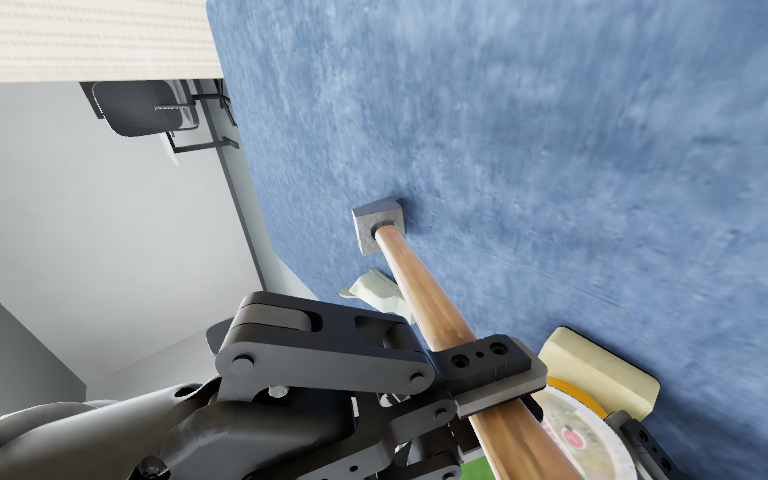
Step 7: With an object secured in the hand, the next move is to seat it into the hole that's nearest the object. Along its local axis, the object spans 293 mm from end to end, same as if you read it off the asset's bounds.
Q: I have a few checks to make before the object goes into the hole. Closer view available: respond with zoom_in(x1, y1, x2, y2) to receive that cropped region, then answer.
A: zoom_in(320, 170, 420, 270)
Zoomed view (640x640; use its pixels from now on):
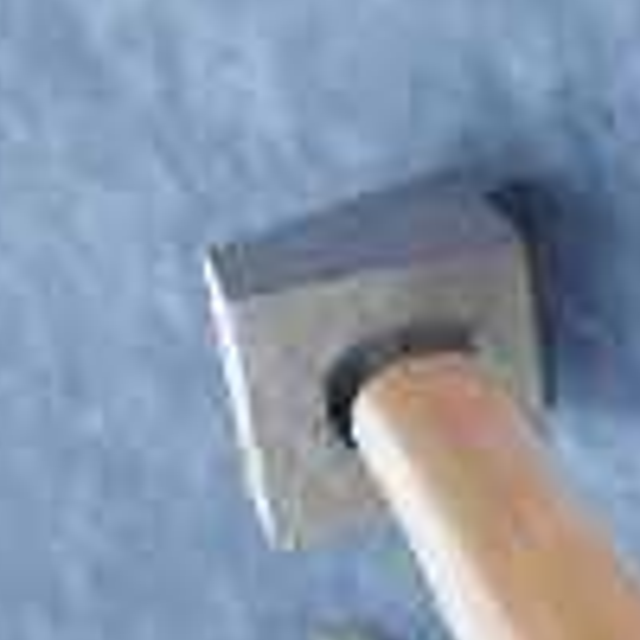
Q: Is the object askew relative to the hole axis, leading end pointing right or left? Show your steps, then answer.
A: Leading end at (426, 409)
50 mm back along its center line: (492, 518)
If it were straight, that would be at (505, 523)
The difference has a component of 12.2 px left
At about 6.66 px/mm, that's 12.2 / 6.66 = 1.8 mm
Its tail end leans asin(1.8 / 50) = 2° that way, so its leading end points right
Answer: Right
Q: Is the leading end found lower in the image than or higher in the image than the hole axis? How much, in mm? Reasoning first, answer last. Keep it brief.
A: Leading end at (426, 409), hole at (411, 389)
Gap along the axis ≈ 16.9 mm
Pushed straight in, it lands at (405, 378)
Its miss has a component of 12.0 px up in the image
Scale that way ≈ 5.21 px/mm
Offset = 12.0 / 5.21 = 2.3 mm
Answer: 2.3 mm higher
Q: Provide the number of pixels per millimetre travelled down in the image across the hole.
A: 5.2
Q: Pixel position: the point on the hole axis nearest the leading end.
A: (433, 421)
